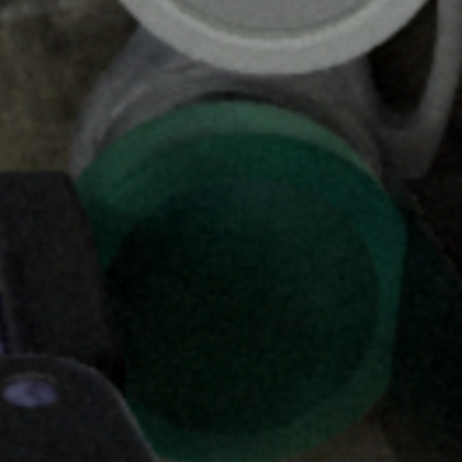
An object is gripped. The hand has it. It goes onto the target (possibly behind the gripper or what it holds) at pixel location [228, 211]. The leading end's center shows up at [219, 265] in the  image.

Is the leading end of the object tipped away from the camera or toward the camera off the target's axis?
away
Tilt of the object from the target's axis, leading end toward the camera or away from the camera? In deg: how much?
away, 11 deg
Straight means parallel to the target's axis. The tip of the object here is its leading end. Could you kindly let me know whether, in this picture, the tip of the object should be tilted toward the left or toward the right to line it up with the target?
The tip should be tilted toward the right.
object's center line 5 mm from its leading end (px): [229, 289]
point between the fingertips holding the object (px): [219, 268]
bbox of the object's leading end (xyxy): [44, 101, 394, 420]
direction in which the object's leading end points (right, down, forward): [-0.01, -0.33, 0.94]
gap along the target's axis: 10.3 mm
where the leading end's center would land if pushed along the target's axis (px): [233, 208]
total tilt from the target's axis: 19 deg
